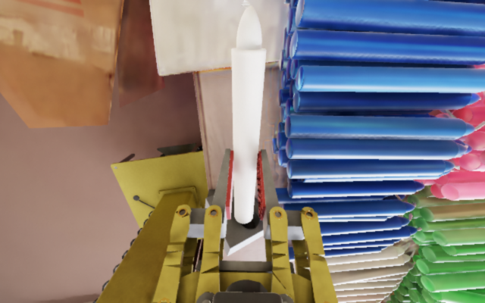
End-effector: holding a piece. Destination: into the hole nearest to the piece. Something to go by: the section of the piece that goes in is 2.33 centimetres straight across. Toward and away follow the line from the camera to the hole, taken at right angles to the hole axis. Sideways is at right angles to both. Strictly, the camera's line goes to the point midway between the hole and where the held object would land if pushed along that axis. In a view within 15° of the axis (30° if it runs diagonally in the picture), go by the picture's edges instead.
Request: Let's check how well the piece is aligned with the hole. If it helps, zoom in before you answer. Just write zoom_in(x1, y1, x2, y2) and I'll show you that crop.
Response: zoom_in(190, 150, 290, 250)
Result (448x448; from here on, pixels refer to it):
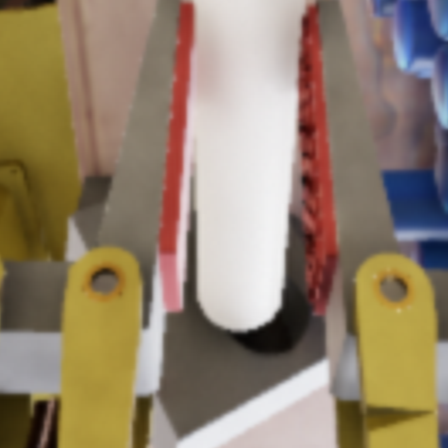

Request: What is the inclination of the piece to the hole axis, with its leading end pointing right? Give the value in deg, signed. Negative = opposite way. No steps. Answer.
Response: 12

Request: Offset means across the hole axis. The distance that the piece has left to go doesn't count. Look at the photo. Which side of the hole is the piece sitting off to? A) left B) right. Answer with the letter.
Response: A

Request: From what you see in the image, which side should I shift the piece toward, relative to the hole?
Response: The right

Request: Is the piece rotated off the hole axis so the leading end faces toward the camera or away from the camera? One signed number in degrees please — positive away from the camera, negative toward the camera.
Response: -3
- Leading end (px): (239, 294)
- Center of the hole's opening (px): (264, 308)
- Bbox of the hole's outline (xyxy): [220, 267, 309, 354]
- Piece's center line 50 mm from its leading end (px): (244, 167)
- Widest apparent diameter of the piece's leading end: 84 px
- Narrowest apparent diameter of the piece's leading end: 72 px
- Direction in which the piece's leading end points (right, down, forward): [-0.02, 0.83, 0.56]
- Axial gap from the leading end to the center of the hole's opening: 6 mm
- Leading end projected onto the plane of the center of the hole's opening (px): (236, 304)
